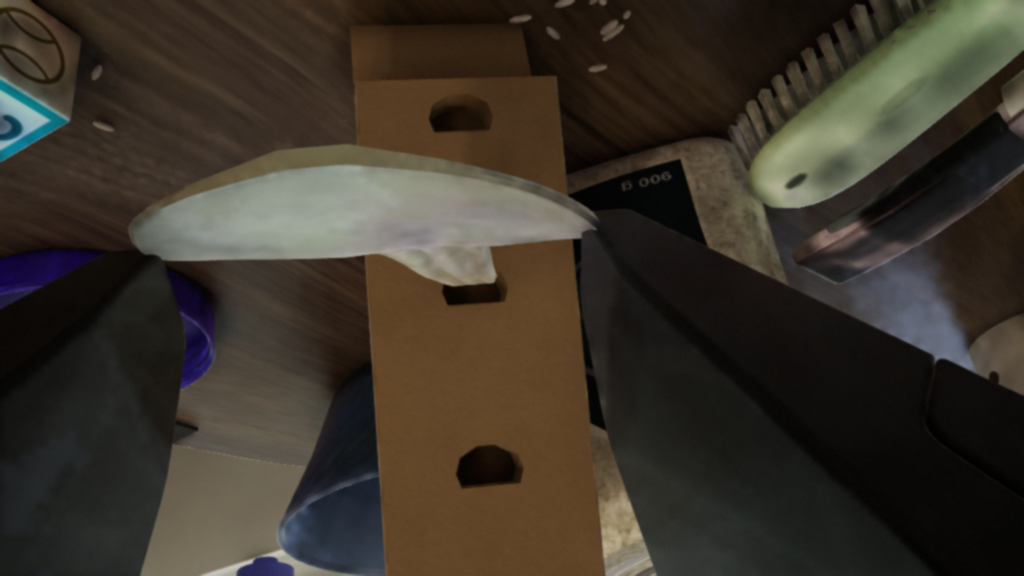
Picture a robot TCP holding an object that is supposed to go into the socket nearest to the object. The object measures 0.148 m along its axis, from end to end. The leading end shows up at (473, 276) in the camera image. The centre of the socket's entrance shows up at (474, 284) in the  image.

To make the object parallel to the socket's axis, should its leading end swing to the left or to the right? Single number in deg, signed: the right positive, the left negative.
-10.2
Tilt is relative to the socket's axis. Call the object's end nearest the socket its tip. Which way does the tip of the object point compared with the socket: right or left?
Right
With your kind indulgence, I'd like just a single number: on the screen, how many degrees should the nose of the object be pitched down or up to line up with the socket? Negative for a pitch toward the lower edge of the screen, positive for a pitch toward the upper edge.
-7.2°
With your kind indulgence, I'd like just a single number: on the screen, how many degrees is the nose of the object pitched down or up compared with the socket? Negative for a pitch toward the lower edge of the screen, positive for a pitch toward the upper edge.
+7.2°
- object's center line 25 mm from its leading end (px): (464, 270)
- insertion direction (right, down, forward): [-0.15, 0.16, 0.98]
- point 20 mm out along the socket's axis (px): (485, 268)
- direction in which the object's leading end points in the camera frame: [0.03, 0.04, 1.00]
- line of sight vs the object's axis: 4.8°
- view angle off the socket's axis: 11.4°
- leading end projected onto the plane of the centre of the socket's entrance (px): (467, 286)
